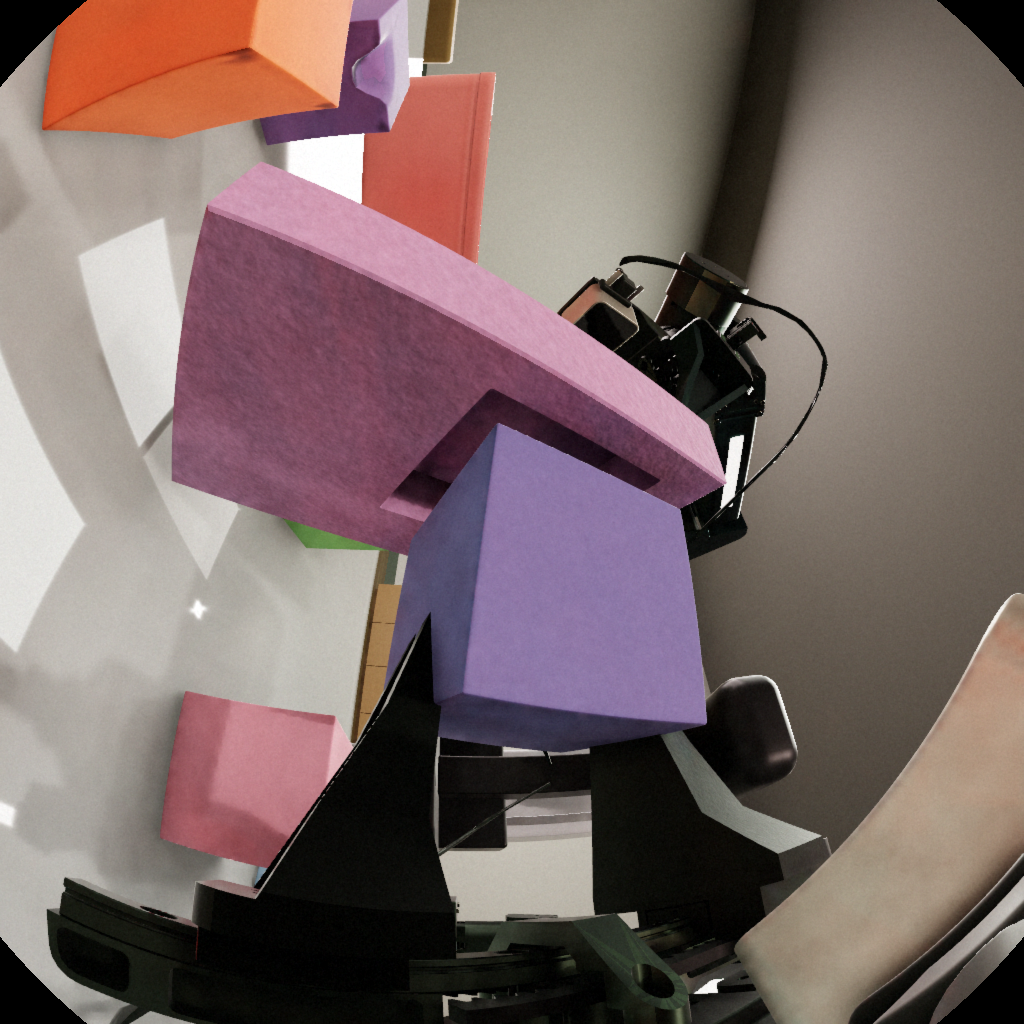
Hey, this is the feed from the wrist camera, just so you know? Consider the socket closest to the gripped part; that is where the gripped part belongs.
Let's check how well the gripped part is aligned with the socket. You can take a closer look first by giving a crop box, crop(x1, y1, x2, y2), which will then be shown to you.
crop(310, 350, 830, 870)
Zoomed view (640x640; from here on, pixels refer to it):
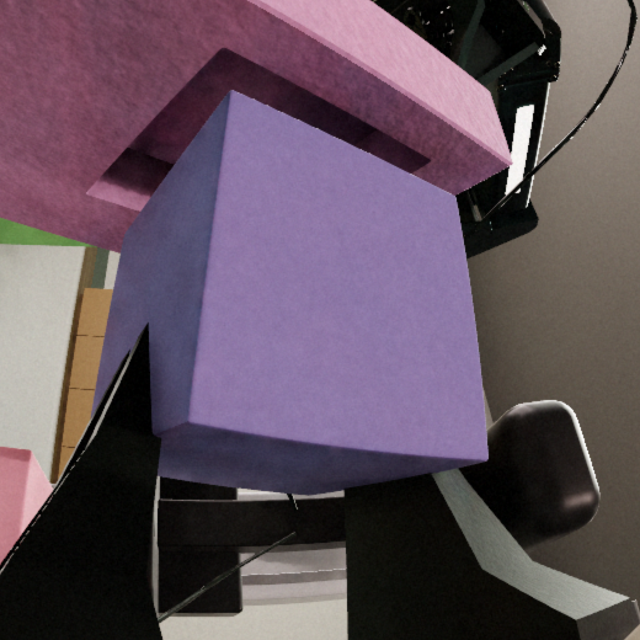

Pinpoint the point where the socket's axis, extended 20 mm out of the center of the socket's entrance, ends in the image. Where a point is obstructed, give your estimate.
[257, 250]

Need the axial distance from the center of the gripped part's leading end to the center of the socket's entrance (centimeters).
1.17 cm

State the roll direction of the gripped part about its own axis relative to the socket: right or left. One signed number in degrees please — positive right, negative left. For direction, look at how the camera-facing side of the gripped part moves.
-8

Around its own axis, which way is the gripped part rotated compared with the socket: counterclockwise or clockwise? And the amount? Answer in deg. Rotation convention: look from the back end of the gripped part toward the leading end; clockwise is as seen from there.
Counterclockwise, 8°

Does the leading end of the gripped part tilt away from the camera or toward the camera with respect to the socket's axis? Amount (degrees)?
Away, 6°

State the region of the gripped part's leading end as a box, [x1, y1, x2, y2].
[124, 87, 461, 295]

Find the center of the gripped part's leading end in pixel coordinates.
[283, 216]

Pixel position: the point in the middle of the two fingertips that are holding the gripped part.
[263, 343]

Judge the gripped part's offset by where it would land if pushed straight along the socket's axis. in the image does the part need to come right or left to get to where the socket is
left

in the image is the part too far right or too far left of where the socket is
too far right

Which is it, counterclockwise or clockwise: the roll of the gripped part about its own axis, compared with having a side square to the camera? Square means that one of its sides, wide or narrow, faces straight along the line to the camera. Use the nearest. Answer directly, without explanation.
Clockwise

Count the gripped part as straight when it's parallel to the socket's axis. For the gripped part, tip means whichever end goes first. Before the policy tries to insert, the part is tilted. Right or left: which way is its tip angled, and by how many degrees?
Right, 4 degrees

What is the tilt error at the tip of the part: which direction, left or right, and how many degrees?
Right, 4°

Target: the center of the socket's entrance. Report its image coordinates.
[255, 178]
